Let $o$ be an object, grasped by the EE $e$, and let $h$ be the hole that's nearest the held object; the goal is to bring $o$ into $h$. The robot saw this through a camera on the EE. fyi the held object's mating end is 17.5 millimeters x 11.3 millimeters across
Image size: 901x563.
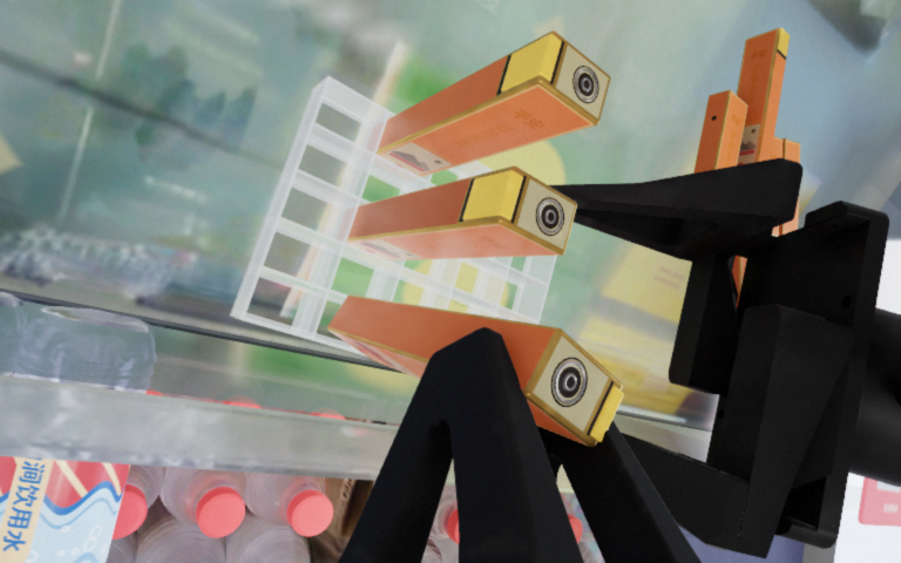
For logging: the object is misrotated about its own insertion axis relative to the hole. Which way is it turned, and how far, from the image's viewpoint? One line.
clockwise 16 degrees

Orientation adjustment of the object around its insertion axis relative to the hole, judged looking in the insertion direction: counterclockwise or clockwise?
counterclockwise

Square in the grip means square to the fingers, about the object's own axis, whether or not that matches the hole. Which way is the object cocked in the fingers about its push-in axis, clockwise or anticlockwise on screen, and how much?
clockwise, 12°

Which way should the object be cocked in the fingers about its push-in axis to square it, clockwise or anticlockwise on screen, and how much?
anticlockwise, 12°
